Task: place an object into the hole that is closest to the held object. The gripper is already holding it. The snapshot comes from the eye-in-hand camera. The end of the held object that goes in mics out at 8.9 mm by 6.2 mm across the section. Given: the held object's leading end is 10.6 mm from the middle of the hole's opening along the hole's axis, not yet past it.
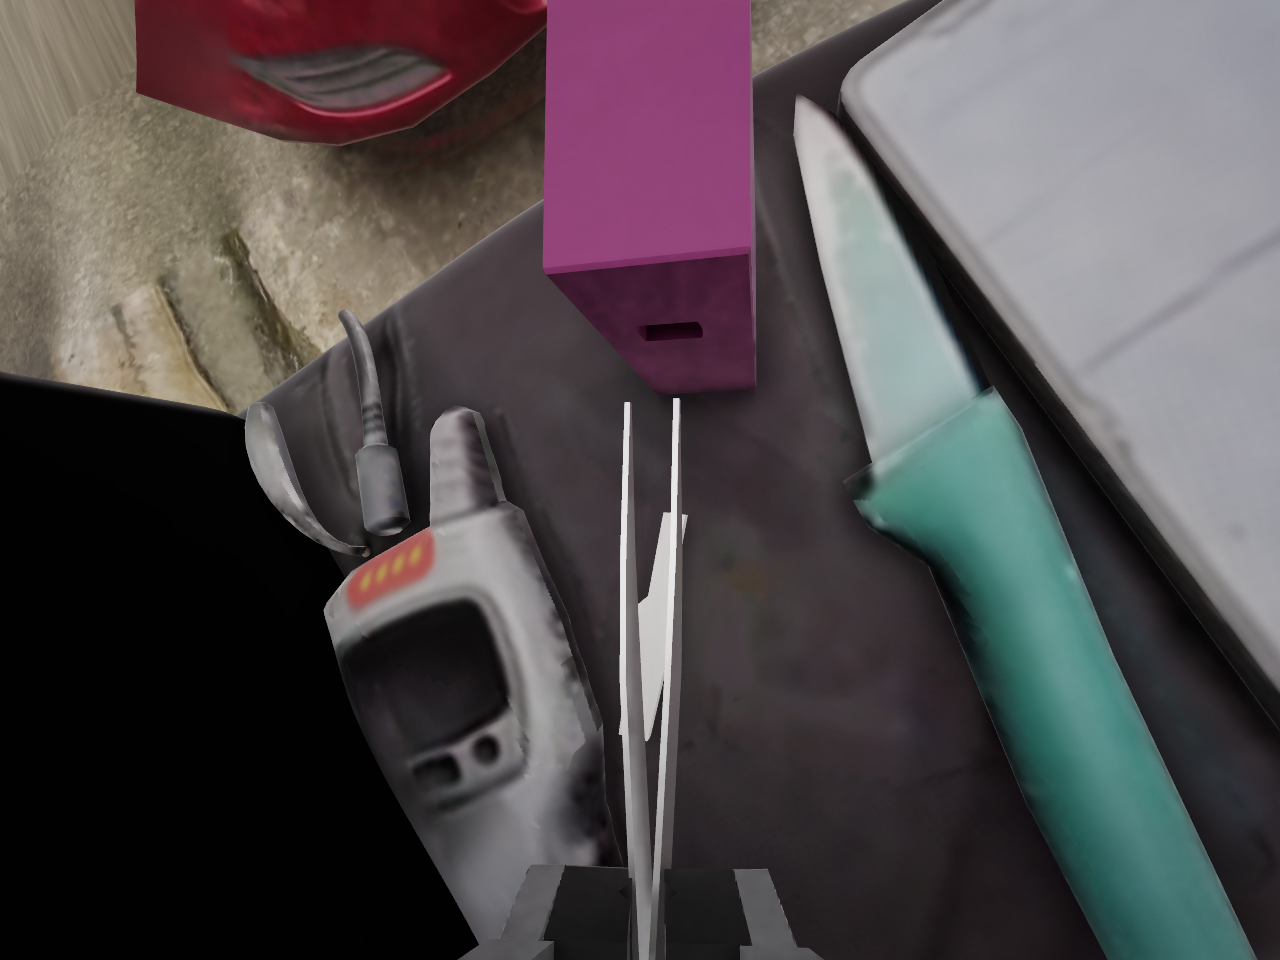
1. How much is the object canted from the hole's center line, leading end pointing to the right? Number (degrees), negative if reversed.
0
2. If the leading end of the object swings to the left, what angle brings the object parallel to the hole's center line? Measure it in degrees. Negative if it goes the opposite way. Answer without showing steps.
0
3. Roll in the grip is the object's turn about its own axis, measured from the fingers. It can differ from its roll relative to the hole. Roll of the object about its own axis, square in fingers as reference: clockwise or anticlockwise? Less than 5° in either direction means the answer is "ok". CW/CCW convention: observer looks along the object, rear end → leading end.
Anticlockwise
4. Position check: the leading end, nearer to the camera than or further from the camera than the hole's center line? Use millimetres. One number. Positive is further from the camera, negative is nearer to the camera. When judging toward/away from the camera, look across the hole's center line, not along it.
1.9
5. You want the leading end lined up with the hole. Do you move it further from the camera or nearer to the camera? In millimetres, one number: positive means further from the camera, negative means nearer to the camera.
-1.9
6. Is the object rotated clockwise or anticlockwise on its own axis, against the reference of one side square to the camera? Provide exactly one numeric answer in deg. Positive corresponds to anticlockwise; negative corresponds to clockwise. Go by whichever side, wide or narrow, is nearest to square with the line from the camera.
14
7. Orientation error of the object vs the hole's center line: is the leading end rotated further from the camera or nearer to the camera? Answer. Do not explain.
Further
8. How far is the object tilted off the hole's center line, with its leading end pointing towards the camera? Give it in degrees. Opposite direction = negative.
-6
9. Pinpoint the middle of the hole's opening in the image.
(670, 332)
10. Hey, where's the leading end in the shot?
(652, 401)
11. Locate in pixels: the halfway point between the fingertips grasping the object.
(649, 915)
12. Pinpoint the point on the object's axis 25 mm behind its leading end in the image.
(652, 559)
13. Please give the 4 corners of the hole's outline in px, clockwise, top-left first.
(633, 326), (699, 321), (705, 337), (644, 341)
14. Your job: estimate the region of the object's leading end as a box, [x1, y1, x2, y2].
[624, 397, 680, 404]
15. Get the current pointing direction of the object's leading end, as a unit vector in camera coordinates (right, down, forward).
[0.00, -0.99, 0.16]
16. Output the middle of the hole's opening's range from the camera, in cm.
8.5 cm
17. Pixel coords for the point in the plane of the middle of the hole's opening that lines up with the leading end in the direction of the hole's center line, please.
(652, 336)
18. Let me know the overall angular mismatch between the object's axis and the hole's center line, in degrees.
6
